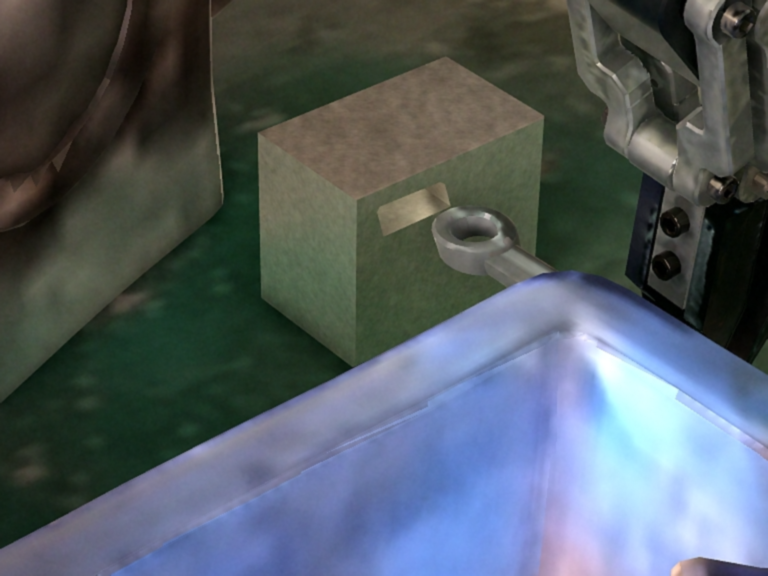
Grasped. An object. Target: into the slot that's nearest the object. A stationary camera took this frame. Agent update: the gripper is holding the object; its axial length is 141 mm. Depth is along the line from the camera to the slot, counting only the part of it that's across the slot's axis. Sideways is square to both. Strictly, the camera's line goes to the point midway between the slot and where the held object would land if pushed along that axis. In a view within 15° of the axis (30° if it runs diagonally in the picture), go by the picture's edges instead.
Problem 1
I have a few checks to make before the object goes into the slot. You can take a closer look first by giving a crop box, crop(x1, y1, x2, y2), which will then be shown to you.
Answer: crop(270, 50, 550, 330)
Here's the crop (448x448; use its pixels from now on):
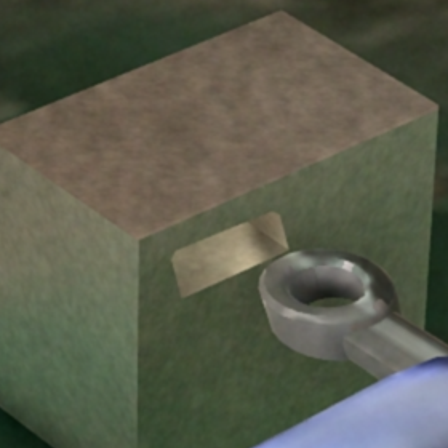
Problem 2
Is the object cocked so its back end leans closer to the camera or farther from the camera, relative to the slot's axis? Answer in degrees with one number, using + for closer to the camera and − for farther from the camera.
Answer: -1
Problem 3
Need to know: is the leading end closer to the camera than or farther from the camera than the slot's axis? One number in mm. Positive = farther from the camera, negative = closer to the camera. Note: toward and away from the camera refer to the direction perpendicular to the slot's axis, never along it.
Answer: -5.3
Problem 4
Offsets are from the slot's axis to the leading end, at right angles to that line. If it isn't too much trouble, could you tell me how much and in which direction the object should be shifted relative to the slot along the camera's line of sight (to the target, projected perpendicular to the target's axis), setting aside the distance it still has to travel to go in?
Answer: 5.3 mm away from the camera
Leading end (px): (284, 270)
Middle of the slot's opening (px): (231, 251)
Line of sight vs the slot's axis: 51 deg
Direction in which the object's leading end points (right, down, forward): [-0.65, -0.46, 0.60]
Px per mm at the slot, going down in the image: 7.2
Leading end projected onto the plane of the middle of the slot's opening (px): (218, 226)
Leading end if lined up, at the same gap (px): (296, 295)
